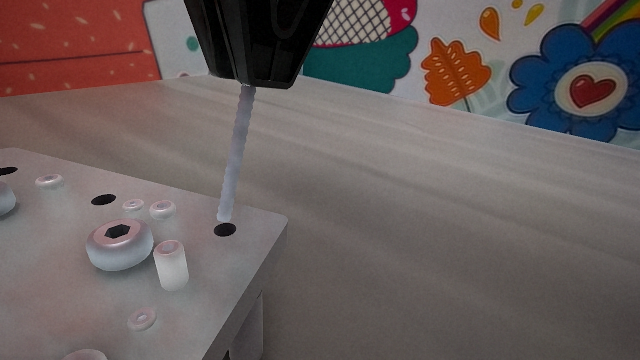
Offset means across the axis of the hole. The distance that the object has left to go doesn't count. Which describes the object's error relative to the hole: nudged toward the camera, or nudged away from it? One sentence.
It's nudged toward the camera.

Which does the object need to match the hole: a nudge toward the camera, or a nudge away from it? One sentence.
It needs a nudge away from the camera.

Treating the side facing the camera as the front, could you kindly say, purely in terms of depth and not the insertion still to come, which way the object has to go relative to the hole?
Toward the back

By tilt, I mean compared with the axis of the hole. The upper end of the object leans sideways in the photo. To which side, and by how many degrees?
Right, 15°

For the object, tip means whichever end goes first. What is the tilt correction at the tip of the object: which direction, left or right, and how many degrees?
Right, 15°

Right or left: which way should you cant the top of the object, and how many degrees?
Left, 15 degrees

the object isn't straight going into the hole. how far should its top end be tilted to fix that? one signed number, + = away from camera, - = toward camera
-16°

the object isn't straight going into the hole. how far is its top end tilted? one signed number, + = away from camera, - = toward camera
+16°
